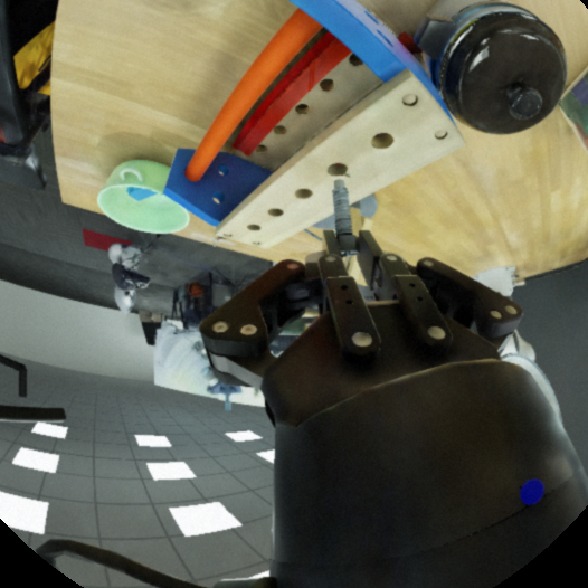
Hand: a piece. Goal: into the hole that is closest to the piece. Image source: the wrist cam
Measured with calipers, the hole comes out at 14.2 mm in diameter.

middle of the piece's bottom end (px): x=339, y=181
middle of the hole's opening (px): x=337, y=169
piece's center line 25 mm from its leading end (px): x=342, y=215
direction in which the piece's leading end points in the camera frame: [-0.03, -0.98, 0.20]
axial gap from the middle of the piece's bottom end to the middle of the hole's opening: 10.3 mm
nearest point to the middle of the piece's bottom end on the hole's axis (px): x=338, y=181
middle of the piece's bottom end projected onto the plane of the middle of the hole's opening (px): x=337, y=169
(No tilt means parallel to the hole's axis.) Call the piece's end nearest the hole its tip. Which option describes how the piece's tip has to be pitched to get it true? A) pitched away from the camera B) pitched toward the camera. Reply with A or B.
A
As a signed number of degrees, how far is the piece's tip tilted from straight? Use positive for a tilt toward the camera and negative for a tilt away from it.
+9°
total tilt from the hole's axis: 9°
